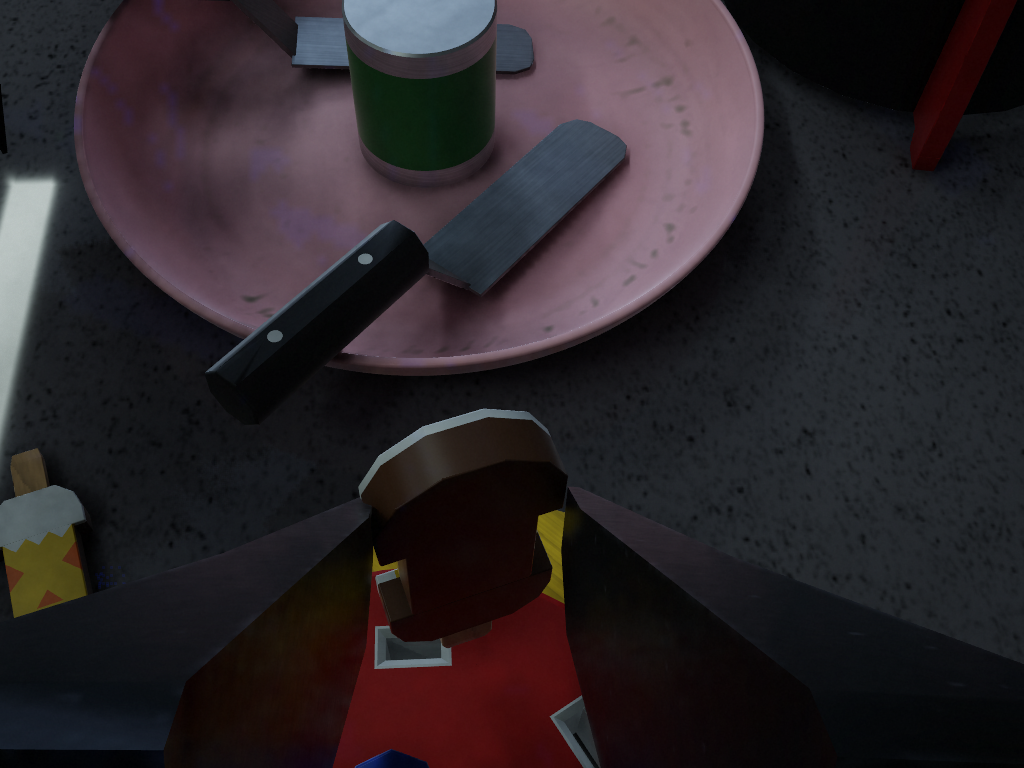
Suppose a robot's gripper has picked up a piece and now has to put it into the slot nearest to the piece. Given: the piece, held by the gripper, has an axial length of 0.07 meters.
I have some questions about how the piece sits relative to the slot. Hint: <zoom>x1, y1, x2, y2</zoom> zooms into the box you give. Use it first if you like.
<zoom>340, 518, 590, 768</zoom>
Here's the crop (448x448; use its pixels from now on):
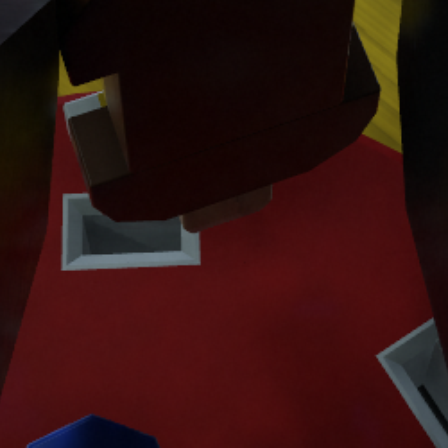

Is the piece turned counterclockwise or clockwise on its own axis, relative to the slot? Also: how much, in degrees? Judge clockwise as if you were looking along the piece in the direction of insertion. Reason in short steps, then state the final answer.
Across its bottom, its midline runs from (185, 229) to (262, 203)
Matched to the slot, that would run from (183, 217) to (264, 214)
So it's rolled about 17° counterclockwise
Final answer: Counterclockwise, 17°

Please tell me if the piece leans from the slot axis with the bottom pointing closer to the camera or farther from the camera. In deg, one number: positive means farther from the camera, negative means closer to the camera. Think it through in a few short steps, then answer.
Bottom at (223, 216)
30 mm back along its center line: (223, 96)
If it were straight, that would be at (220, 100)
The difference has a component of 3.1 px farther from the camera
At about 11.09 px/mm, that's 3.1 / 11.09 = 0.3 mm
Its tail end leans asin(0.3 / 30) = 1° that way, so its bottom points closer to the camera
Final answer: -1

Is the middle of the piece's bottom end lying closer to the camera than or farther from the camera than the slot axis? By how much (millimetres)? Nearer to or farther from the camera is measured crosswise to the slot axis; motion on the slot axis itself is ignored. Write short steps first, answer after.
Bottom at (223, 216), slot at (130, 229)
Gap along the axis ≈ 9.2 mm
Pushed straight in, it lands at (224, 245)
Its miss has a component of 27.9 px closer to the camera
Scale that way ≈ 9.55 px/mm
Offset = 27.9 / 9.55 = 2.9 mm
Final answer: Closer, 2.9 mm
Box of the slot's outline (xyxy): [72, 198, 189, 259]
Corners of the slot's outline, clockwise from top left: (73, 203), (188, 198), (189, 254), (72, 259)
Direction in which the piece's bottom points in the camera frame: [-0.04, 0.54, 0.84]
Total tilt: 1°
